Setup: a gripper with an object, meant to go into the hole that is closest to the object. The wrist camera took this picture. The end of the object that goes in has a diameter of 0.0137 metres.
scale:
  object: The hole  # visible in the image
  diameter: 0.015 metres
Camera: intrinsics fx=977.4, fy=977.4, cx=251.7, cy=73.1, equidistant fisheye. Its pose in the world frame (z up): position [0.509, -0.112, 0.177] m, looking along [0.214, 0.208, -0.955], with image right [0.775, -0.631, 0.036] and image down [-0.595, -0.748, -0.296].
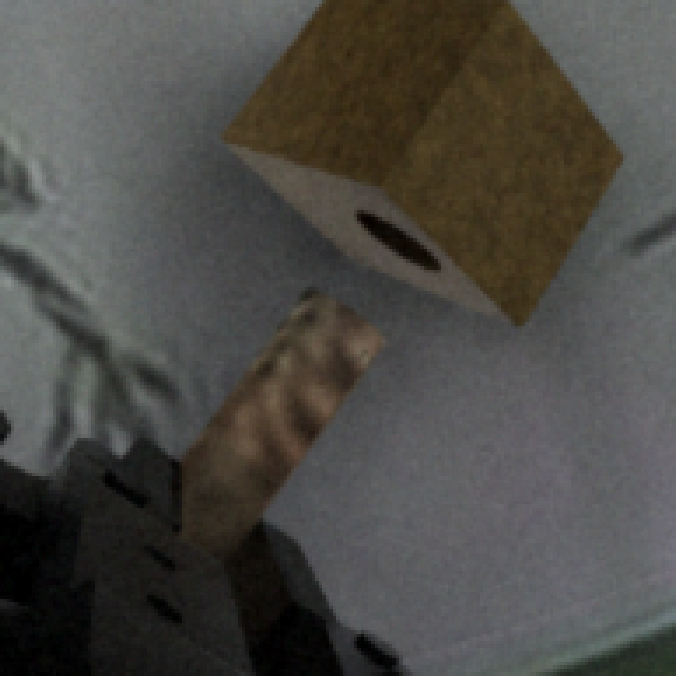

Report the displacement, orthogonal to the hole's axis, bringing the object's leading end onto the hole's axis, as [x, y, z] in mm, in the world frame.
[0.1, -0.3, -2.7]

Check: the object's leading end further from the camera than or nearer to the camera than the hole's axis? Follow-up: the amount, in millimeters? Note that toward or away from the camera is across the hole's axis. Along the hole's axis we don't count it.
Can't tell exactly from this view: somewhere between 7.0 mm nearer and 4.0 mm further. A closer look or another angle would help.

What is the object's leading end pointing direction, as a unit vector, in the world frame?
[0.97, 0.26, -0.01]

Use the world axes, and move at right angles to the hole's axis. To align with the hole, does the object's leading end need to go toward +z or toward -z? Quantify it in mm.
Hard to tell from this view: probably between 10.0 mm -z and 1.0 mm +z. I'd look again from closer, or from another side.

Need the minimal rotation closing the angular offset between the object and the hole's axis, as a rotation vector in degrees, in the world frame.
[0, 0, 0]
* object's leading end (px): (347, 313)
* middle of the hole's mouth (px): (398, 241)
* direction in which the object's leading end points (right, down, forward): [0.59, -0.77, 0.27]
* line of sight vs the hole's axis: 78°
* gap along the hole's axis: 13.2 mm
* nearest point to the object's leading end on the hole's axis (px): (346, 315)
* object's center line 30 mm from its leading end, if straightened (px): (221, 485)
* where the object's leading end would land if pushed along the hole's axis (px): (399, 238)
